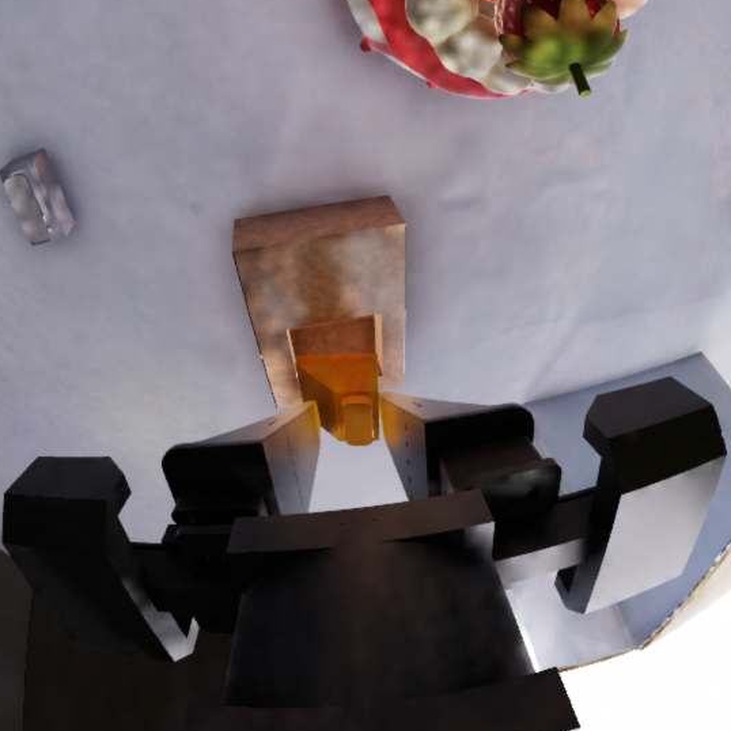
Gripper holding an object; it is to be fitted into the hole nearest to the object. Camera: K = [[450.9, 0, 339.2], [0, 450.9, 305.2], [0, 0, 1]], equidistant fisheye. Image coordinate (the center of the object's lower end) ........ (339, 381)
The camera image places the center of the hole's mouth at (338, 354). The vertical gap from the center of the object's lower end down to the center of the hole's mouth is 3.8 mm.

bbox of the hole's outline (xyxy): [286, 312, 382, 391]
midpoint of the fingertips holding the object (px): (352, 404)
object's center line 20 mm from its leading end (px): (337, 420)
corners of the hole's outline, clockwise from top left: (286, 329), (381, 312), (382, 376), (300, 391)
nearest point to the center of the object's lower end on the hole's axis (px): (339, 361)
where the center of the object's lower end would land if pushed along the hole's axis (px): (338, 375)
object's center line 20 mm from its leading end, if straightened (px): (348, 420)

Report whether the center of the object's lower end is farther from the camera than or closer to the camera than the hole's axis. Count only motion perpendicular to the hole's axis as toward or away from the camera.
farther

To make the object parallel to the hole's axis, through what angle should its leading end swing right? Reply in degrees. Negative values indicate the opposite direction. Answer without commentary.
-11

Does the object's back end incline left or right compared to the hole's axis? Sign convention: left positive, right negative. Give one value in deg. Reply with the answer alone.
11

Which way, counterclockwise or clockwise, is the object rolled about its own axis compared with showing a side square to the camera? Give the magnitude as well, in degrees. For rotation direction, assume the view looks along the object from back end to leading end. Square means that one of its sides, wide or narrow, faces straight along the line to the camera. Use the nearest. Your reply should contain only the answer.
counterclockwise, 6 deg

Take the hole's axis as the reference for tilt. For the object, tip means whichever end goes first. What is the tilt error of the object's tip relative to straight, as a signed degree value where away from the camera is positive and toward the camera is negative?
+3°

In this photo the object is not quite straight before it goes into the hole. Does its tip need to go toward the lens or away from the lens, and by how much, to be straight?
Toward the lens, 3°

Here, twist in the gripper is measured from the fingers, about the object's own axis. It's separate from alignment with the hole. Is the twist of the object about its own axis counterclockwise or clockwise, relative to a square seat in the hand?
clockwise
